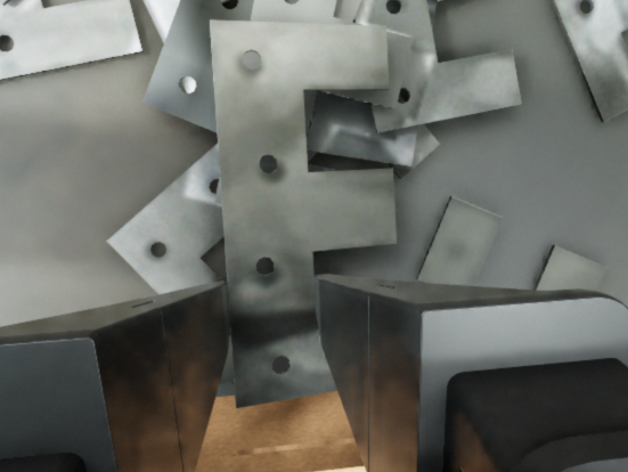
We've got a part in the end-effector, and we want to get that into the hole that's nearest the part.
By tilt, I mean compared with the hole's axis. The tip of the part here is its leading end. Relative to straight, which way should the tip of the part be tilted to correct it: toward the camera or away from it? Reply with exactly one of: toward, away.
away

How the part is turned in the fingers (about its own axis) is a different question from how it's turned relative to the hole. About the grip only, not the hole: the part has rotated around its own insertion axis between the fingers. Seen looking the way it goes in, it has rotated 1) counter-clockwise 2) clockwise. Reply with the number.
1

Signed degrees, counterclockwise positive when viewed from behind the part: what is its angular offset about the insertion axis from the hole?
+9.2

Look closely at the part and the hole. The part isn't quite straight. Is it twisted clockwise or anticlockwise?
anticlockwise

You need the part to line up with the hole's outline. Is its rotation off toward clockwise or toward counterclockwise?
It's off toward counterclockwise.

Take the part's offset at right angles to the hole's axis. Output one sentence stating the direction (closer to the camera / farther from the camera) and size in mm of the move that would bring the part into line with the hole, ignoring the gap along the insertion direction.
Move it 5.9 mm closer to the camera.
